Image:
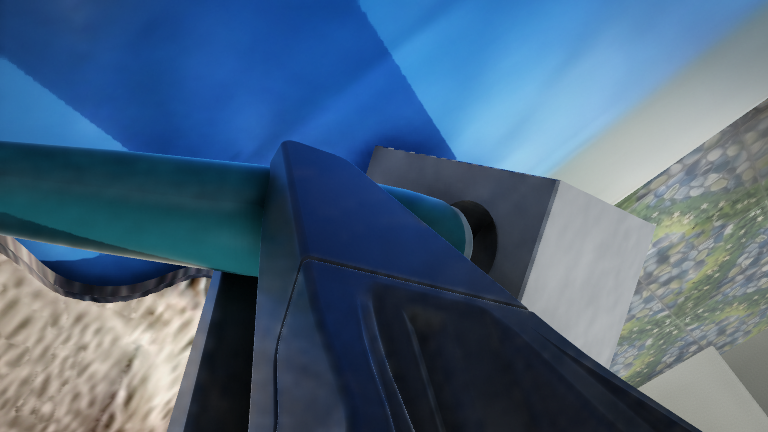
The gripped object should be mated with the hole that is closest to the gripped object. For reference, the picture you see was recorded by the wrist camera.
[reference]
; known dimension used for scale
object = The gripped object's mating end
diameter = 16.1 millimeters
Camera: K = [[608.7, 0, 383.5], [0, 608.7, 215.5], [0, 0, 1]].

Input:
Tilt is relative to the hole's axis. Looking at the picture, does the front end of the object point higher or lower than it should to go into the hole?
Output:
higher

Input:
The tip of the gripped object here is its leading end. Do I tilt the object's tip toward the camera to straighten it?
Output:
No.

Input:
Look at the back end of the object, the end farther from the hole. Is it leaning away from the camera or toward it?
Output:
Away
